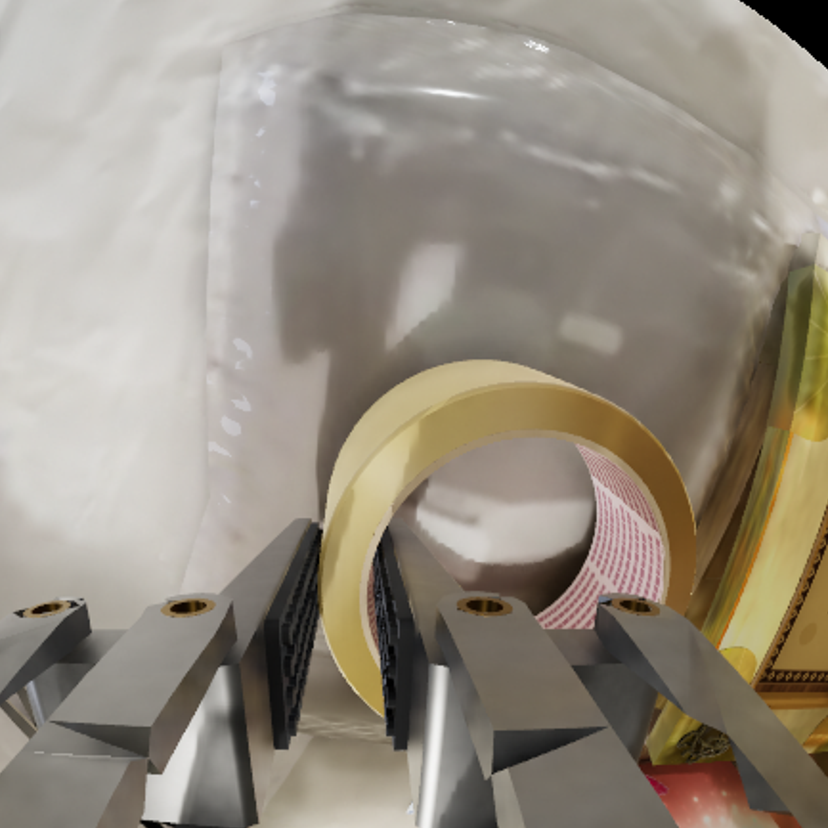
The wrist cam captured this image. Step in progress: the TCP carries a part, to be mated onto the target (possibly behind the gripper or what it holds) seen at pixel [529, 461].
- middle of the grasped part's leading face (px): (486, 525)
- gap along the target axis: 6.4 mm
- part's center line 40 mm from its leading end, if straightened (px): (532, 595)
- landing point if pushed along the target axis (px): (480, 517)
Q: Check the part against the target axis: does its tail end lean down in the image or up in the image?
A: up
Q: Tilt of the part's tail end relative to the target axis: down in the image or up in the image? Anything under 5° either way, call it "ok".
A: ok
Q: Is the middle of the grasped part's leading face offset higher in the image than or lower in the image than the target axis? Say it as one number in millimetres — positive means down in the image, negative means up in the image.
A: +19.5
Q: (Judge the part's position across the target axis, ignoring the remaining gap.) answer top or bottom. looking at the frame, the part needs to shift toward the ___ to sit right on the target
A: top
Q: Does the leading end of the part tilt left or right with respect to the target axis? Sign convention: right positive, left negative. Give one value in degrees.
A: +3
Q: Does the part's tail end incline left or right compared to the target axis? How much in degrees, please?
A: left, 3°
